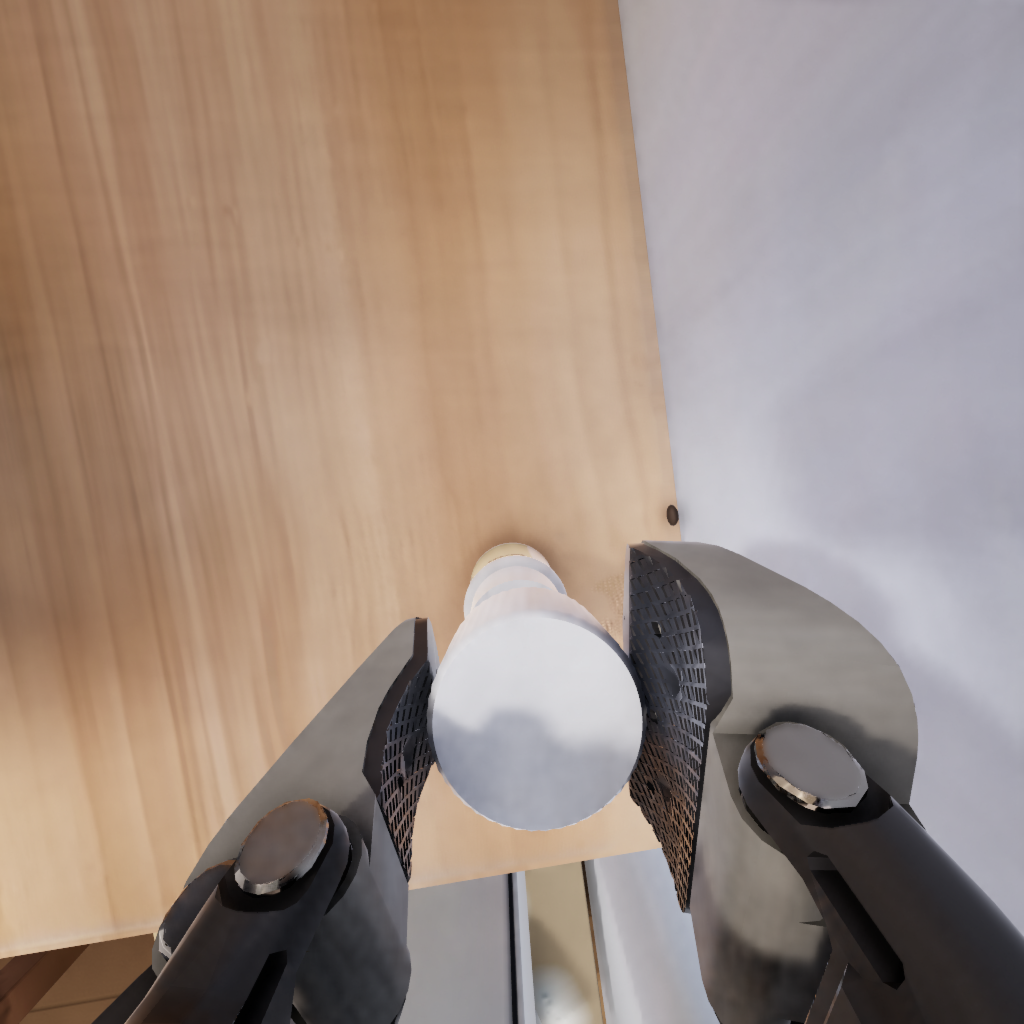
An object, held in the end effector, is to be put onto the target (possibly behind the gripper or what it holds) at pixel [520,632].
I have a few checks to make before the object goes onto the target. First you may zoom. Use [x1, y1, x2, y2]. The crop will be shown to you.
[380, 490, 700, 810]
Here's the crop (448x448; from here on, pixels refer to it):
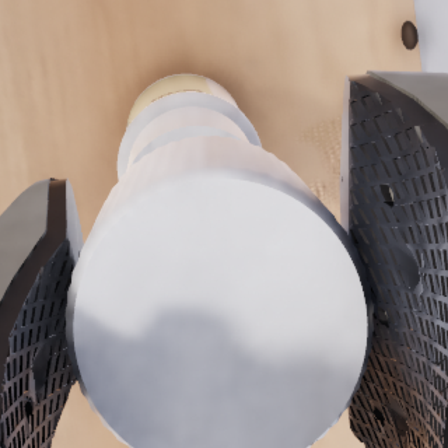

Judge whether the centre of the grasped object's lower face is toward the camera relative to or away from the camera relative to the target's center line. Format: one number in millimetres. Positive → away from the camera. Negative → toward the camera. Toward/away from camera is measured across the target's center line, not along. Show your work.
Leading end at (209,252), target at (197,199)
Gap along the axis ≈ 32.8 mm
Pushed straight on, it lands at (197,186)
Its miss has a component of 13.2 px toward the camera
Scale that way ≈ 4.61 px/mm
Offset = 13.2 / 4.61 = 2.9 mm
Answer: -2.9

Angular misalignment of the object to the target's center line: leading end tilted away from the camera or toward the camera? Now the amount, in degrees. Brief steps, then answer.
If it were straight, the object would be seen about 24° from end-on
It's seen about 20° from end-on
Its rear end leans 24 - 20 = 4° toward the camera, so its leading end points away from the camera
Answer: away, 4 degrees

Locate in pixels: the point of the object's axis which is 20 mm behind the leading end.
(218,310)

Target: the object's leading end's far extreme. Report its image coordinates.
(230,368)

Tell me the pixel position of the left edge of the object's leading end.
(94,273)

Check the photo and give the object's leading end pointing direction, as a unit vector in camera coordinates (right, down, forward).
[-0.01, 0.02, 1.00]

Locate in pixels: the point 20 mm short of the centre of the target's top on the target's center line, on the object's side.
(203,237)

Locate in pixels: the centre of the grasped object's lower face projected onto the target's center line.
(209,270)

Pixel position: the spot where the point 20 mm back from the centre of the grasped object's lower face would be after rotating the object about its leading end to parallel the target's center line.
(223,322)

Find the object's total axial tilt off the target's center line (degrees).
4 degrees
